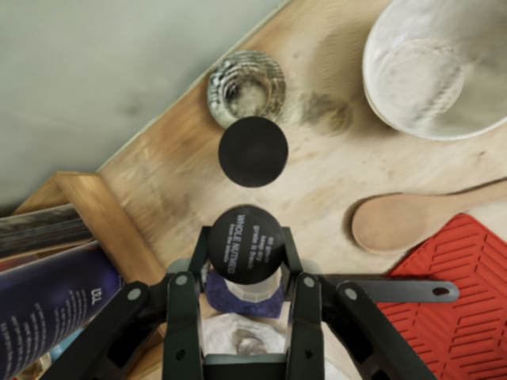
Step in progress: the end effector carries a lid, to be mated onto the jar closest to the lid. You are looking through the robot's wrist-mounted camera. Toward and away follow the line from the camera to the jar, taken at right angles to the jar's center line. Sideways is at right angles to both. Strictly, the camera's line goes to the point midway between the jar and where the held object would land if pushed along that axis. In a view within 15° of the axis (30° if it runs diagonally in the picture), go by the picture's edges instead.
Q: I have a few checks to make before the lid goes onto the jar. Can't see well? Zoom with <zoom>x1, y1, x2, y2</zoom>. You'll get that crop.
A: <zoom>110, 120, 360, 370</zoom>
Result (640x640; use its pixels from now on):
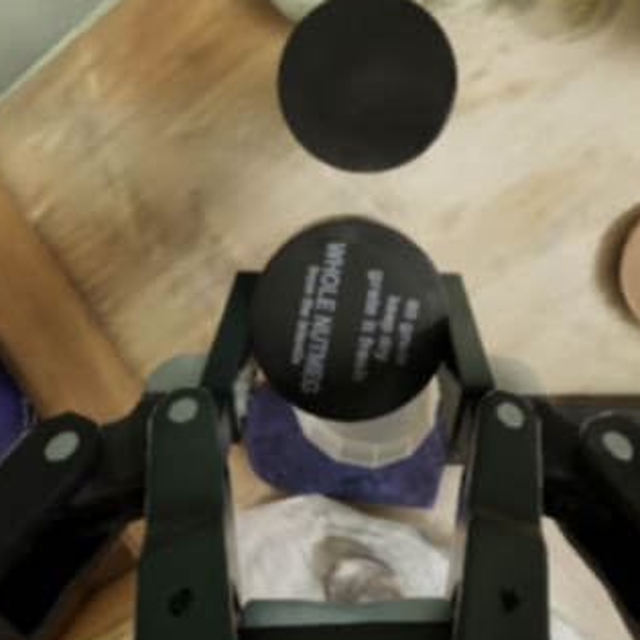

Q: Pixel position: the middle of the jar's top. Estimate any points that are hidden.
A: (363, 396)

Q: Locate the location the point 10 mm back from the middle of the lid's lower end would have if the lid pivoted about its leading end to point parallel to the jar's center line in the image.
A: (342, 319)

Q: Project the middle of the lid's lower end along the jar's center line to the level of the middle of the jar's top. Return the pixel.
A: (354, 296)

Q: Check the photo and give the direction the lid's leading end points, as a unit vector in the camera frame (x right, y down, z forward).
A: [-0.07, -0.02, 1.00]

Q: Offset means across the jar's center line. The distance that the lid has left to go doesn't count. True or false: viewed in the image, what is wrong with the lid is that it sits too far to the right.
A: False

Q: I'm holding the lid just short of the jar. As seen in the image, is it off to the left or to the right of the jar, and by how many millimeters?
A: To the left, 13 mm

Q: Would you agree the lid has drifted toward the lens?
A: Yes

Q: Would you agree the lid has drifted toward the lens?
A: Yes

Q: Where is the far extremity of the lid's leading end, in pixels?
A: (317, 393)

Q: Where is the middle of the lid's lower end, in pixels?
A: (349, 305)

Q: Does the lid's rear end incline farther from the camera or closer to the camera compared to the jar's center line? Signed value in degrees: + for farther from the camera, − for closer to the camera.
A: -6

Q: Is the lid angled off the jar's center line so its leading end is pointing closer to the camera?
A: no

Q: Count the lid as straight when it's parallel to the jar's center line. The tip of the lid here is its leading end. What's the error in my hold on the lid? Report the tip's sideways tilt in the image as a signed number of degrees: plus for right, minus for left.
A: -10°

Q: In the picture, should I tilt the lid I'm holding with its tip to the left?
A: No

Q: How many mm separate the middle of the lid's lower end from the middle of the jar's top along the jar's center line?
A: 9 mm

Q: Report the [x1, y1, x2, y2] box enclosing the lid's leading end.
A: [256, 213, 439, 397]
